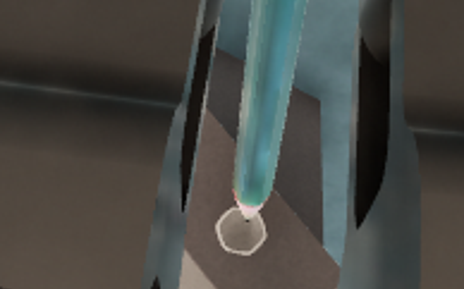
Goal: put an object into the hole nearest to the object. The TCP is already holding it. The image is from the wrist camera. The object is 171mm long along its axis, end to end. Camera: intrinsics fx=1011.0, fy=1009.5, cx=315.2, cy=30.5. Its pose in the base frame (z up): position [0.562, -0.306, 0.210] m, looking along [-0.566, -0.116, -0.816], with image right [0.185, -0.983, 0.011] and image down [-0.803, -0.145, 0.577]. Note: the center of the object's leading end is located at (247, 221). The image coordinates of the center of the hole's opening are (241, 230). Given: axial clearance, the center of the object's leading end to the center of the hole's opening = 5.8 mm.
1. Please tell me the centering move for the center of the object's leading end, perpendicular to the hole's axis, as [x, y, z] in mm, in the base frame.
[-0.1, 0.6, 0.1]

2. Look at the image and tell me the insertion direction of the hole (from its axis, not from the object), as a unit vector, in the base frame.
[-0.91, 0.00, -0.41]

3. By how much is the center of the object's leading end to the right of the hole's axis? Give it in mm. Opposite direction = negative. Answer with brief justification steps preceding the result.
Leading end at (247, 221), hole at (241, 230)
Gap along the axis ≈ 5.8 mm
Pushed straight in, it lands at (244, 230)
Its miss has a component of 2.5 px to the right
Scale that way ≈ 4.84 px/mm
Offset = 2.5 / 4.84 = 0.5 mm
Answer: +0.5

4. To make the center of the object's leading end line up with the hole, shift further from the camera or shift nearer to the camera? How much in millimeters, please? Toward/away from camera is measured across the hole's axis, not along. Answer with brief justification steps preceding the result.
Leading end at (247, 221), hole at (241, 230)
Gap along the axis ≈ 5.8 mm
Pushed straight in, it lands at (244, 230)
Its miss has a component of 1.2 px further from the camera
Scale that way ≈ 4.65 px/mm
Offset = 1.2 / 4.65 = 0.3 mm
Answer: nearer, 0.3 mm

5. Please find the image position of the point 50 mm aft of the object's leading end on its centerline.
(264, 104)

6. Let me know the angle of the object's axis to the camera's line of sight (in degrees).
22°

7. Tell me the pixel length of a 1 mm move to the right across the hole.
4.8

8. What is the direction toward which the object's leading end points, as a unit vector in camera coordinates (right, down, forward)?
[-0.11, 0.53, 0.84]

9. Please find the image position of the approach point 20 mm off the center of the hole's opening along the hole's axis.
(252, 196)

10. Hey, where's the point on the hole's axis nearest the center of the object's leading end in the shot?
(244, 221)

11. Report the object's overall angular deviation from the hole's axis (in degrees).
4°
